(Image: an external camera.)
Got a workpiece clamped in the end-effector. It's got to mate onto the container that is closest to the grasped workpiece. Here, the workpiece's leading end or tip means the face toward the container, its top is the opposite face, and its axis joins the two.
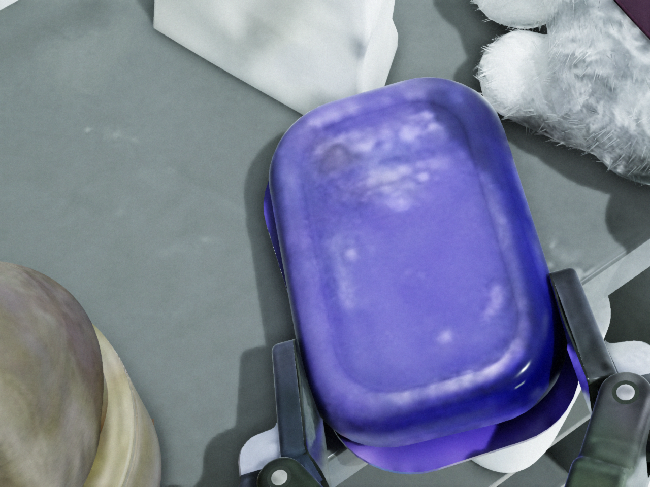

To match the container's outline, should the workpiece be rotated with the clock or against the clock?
against
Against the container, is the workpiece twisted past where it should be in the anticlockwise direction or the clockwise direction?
clockwise
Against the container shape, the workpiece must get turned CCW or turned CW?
CCW
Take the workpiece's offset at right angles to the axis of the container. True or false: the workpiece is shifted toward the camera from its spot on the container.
False
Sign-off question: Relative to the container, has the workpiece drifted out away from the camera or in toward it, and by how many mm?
Out away from the camera, 4.3 mm
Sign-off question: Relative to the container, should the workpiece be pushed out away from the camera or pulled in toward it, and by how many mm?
In toward the camera, 4.3 mm
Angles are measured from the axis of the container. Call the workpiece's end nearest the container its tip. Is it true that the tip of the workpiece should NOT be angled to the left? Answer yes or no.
no
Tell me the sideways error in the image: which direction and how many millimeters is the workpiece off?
Left, 1.7 mm
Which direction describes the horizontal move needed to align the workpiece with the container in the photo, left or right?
Right
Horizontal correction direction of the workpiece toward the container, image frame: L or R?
R
